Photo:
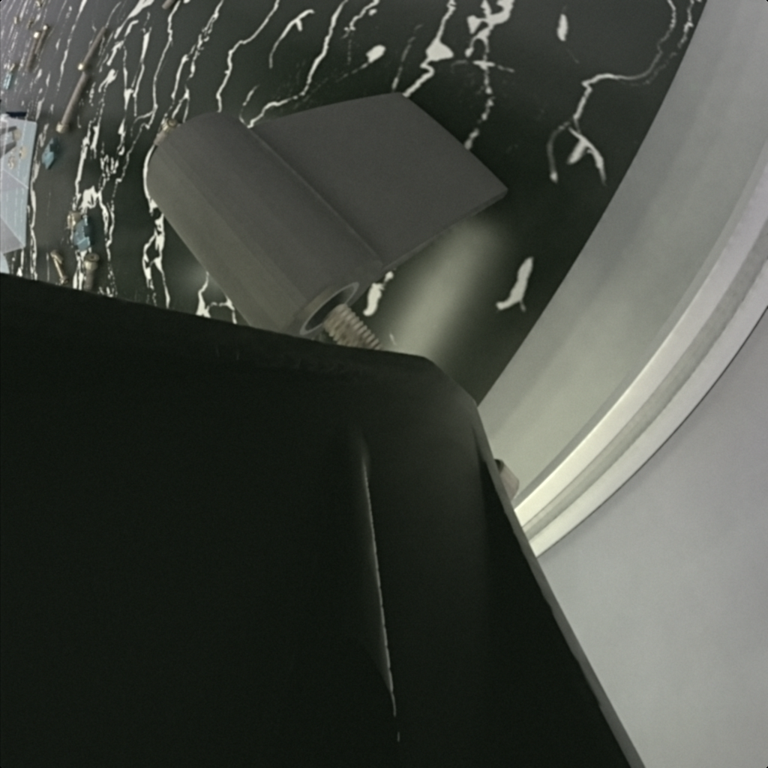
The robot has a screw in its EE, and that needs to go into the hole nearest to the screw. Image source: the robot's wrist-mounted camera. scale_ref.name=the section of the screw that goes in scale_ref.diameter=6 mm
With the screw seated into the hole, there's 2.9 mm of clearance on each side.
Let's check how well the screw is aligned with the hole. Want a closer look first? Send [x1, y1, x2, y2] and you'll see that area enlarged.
[280, 260, 390, 370]
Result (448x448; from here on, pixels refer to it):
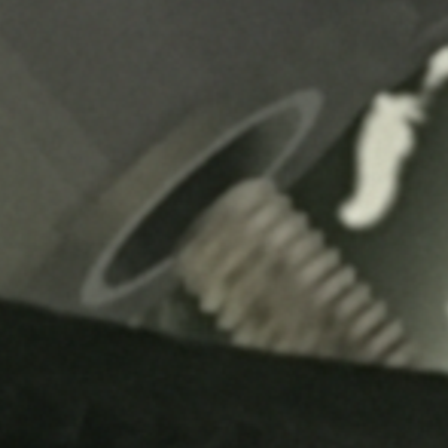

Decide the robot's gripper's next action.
It's lined up and straight, so slide it straight in.
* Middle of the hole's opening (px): (202, 199)
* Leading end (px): (213, 217)
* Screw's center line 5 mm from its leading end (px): (290, 303)
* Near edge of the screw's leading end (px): (204, 208)
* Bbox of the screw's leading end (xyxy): [161, 170, 265, 265]
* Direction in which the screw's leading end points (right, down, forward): [-0.67, -0.74, -0.05]
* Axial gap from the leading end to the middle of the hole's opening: 1.2 mm
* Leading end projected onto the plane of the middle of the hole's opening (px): (195, 196)
